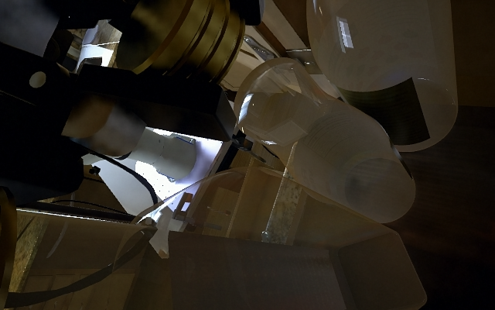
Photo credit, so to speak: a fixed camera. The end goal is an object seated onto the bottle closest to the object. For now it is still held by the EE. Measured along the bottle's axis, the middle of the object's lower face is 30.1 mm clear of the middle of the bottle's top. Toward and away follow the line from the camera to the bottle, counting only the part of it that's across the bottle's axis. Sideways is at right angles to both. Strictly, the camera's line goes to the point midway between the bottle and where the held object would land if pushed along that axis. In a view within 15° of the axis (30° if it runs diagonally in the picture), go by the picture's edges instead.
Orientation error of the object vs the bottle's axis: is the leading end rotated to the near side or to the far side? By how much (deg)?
near side, 5 degrees

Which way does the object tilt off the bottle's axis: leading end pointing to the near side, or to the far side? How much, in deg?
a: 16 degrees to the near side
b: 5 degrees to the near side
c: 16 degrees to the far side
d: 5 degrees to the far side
b

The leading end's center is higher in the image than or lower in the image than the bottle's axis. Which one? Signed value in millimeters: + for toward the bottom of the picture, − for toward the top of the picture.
3.3

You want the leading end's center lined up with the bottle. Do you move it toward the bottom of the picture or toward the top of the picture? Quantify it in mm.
up, 3.3 mm

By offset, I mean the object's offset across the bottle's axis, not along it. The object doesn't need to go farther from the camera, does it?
No, it doesn't.
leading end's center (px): (201, 55)
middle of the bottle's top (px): (267, 96)
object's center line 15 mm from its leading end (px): (159, 23)
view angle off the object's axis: 63 degrees
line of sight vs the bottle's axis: 43 degrees
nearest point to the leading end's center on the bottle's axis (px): (213, 51)
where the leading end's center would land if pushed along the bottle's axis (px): (256, 99)
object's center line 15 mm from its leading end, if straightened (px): (161, 24)
